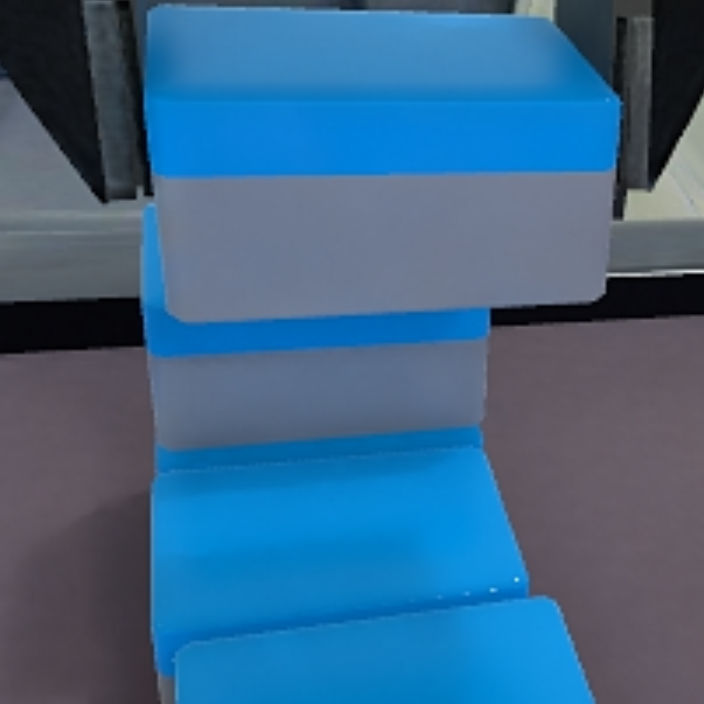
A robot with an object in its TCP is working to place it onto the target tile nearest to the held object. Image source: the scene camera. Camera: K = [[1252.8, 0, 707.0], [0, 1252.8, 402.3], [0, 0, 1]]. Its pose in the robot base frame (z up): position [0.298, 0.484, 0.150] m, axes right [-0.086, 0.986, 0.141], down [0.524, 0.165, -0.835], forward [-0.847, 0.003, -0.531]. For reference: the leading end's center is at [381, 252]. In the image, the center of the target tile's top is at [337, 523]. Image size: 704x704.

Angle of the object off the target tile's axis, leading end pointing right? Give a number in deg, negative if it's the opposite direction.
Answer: 1
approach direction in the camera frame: [-0.14, 0.84, 0.53]
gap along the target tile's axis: 46 mm
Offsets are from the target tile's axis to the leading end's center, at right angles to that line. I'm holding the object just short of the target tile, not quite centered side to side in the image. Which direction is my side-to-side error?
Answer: Rightward.
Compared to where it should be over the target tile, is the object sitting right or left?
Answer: right
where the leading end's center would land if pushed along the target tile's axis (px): [380, 529]
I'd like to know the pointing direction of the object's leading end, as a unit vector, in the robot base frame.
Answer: [0.03, 0.02, -1.00]
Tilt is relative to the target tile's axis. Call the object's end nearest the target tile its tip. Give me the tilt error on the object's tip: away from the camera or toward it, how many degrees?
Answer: Toward the camera, 2°
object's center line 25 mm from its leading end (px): [378, 61]
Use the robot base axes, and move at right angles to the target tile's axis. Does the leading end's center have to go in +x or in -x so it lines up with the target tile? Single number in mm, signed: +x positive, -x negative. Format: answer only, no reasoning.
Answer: 0
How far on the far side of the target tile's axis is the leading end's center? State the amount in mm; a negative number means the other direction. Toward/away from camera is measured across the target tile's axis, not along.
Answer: -2
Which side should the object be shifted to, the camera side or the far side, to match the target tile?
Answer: The far side, 2 mm.
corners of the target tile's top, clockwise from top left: [151, 467], [483, 440], [533, 582], [149, 630]
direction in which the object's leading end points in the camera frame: [-0.12, 0.85, 0.51]
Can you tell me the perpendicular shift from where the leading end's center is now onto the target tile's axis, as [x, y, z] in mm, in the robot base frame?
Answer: [0.2, -6.4, 0.0]
